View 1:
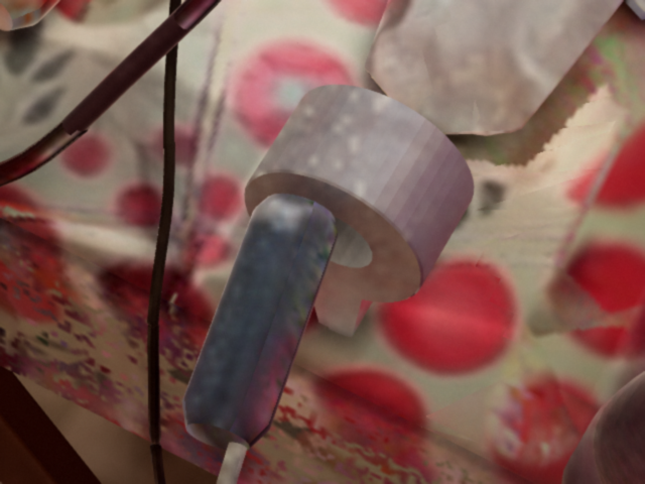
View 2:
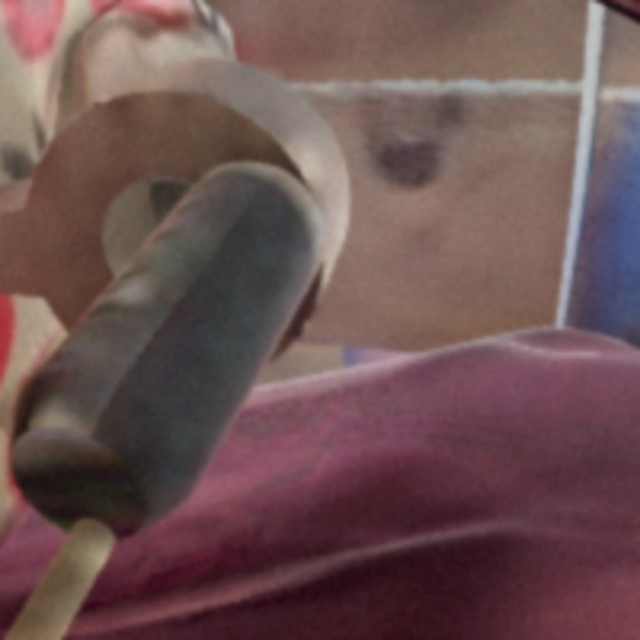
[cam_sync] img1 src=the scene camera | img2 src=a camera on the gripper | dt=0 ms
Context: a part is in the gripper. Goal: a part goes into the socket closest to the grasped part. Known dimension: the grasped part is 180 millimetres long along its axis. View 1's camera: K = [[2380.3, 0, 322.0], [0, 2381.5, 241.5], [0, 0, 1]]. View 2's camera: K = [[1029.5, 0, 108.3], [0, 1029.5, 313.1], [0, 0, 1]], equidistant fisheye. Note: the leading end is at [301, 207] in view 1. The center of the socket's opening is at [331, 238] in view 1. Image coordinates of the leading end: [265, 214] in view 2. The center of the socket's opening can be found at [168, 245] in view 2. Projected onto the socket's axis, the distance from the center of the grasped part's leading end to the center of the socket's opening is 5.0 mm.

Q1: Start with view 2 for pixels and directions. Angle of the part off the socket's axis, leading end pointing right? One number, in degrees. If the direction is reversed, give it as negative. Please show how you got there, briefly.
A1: Leading end at [265, 214]
50 mm back along its center line: [133, 419]
If it were straight, that would be at [173, 351]
The difference has a component of 41.5 px left
At about 8.75 px/mm, that's 41.5 / 8.75 = 4.7 mm
Its tail end leans asin(4.7 / 50) = 5° that way, so its leading end points right
Answer: 5
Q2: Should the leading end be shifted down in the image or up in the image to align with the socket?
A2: down
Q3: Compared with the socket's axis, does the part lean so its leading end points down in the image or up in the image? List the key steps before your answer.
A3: Leading end at [265, 214]
50 mm back along its center line: [133, 419]
If it were straight, that would be at [173, 351]
The difference has a component of 79.6 px down in the image
At about 8.0 px/mm, that's 79.6 / 8.0 = 10.0 mm
Its tail end leans asin(10.0 / 50) = 12° that way, so its leading end points up in the image
Answer: up
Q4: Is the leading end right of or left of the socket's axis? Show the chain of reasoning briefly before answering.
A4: Leading end at [265, 214], socket at [168, 245]
Gap along the axis ≈ 5.0 mm
Pushed straight in, it lands at [271, 205]
Its miss has a component of 101.7 px right
Scale that way ≈ 6.16 px/mm
Offset = 101.7 / 6.16 = 16.5 mm
Answer: right
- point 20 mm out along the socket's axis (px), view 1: [295, 299]
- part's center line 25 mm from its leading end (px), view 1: [271, 296]
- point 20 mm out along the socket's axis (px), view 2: [129, 289]
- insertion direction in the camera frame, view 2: [0.33, -0.38, 0.86]
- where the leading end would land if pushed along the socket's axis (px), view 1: [311, 192]
